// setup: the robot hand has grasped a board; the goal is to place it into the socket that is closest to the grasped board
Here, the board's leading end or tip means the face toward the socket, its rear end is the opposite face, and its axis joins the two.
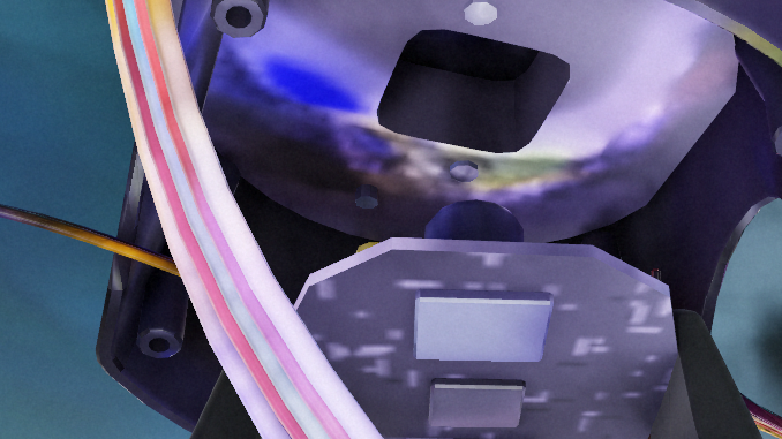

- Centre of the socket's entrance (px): (471, 95)
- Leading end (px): (473, 223)
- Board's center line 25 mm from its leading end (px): (474, 410)
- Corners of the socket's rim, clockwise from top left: (414, 21), (582, 59), (521, 159), (367, 128)
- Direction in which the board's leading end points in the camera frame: [-0.02, -0.84, 0.55]
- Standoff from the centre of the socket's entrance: 16.0 mm
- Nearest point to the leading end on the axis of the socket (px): (472, 200)
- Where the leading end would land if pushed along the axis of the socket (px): (473, 119)
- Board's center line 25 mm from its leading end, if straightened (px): (475, 410)
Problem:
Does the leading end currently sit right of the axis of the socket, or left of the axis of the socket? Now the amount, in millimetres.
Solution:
Right, 0.2 mm
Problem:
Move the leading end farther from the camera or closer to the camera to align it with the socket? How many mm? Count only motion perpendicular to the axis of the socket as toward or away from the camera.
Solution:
Closer, 4.9 mm
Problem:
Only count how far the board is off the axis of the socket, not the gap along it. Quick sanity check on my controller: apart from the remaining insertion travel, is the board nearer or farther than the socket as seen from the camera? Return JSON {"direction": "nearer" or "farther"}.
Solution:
{"direction": "farther"}
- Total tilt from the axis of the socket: 0°
